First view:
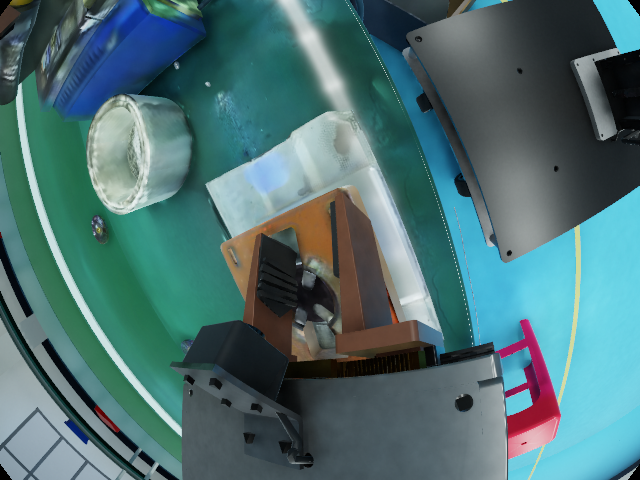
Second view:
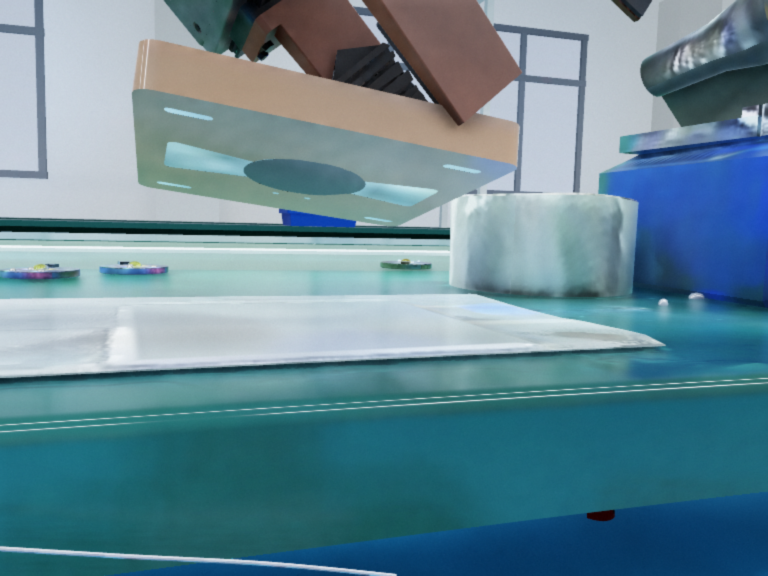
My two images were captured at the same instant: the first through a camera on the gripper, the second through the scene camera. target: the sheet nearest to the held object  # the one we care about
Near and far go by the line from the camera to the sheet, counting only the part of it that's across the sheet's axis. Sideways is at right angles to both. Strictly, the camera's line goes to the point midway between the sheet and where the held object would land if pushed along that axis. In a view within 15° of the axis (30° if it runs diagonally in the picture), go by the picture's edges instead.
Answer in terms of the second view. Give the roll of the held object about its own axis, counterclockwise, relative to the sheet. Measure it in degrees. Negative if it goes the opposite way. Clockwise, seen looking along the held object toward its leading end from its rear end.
-0.9
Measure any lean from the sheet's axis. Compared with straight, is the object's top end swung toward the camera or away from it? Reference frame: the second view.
The top end is swung away from the camera.
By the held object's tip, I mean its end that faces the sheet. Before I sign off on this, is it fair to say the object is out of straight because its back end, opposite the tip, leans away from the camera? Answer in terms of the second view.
Yes
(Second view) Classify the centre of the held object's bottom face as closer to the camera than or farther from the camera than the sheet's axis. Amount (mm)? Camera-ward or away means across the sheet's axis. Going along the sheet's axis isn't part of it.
closer, 3.2 mm
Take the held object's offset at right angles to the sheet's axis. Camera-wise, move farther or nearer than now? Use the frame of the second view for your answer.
Farther
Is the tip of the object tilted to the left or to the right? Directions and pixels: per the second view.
The tip is tilted to the left.
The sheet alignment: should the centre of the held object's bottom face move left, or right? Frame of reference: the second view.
left
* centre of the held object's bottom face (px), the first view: (314, 292)
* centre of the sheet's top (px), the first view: (326, 268)
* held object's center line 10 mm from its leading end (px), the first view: (307, 299)
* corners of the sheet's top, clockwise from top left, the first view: (200, 187), (347, 100), (444, 340), (311, 373)
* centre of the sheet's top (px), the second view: (284, 317)
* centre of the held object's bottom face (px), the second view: (303, 177)
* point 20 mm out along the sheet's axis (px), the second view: (285, 259)
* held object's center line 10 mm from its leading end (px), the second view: (306, 148)
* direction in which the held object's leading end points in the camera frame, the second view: [-0.08, 0.99, -0.13]
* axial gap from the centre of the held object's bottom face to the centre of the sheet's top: 48.3 mm
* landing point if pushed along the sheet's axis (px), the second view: (301, 318)
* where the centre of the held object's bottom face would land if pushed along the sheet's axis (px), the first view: (328, 261)
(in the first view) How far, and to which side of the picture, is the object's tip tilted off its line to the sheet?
13.0° to the right
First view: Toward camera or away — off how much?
6.5 mm toward the camera.
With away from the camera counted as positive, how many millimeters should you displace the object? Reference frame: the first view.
6.5 mm
